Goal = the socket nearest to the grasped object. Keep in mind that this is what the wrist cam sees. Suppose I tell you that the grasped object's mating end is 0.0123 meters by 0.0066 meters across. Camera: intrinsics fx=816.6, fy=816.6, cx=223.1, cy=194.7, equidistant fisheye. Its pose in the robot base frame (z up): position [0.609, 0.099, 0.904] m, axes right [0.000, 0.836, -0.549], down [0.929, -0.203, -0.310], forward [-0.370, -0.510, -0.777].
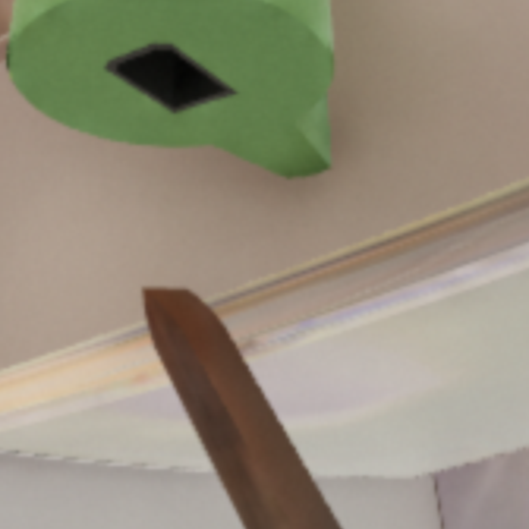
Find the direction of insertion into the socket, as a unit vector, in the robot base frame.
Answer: [-1.00, 0.00, 0.00]

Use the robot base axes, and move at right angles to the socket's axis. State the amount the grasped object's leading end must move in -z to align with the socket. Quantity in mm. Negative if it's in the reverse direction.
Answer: -0.1

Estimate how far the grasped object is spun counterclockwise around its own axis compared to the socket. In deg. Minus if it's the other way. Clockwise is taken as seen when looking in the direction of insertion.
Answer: 0

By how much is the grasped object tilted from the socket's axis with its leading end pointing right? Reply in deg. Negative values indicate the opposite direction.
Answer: -27

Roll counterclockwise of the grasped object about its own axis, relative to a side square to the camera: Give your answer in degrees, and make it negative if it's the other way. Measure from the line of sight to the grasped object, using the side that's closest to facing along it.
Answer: 30

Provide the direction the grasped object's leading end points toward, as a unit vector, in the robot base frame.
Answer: [-0.89, -0.41, 0.22]

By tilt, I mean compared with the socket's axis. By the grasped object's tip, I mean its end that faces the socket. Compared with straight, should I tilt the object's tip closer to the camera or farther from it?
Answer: Closer to the camera.

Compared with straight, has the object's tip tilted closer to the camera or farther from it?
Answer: Farther from the camera.

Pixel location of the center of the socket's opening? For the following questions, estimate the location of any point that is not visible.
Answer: [169, 78]

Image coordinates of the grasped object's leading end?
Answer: [163, 288]

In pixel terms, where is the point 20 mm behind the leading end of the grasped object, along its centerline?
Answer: [228, 412]

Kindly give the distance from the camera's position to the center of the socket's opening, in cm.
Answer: 12.9 cm

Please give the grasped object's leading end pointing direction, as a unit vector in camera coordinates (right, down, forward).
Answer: [-0.46, -0.81, 0.36]

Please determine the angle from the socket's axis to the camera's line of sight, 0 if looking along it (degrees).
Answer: 60

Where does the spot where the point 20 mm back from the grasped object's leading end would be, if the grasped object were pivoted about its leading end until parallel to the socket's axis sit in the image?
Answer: [161, 428]

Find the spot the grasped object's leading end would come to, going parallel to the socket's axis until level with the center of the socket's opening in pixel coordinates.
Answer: [169, 79]
